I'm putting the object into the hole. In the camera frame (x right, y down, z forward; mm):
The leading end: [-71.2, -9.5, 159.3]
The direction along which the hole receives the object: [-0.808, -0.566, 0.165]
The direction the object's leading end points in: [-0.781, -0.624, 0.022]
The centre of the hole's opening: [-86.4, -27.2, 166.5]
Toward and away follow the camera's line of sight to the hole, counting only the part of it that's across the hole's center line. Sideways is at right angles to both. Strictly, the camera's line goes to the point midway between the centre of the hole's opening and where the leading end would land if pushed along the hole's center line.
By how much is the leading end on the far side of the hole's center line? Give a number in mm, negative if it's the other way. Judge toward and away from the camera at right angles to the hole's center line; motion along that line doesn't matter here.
-2.1
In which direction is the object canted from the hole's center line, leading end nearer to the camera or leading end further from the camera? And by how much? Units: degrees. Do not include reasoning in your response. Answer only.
nearer, 9 degrees
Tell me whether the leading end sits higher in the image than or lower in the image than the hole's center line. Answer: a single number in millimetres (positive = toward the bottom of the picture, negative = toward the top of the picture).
6.3
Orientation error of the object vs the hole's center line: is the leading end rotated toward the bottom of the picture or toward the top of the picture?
up
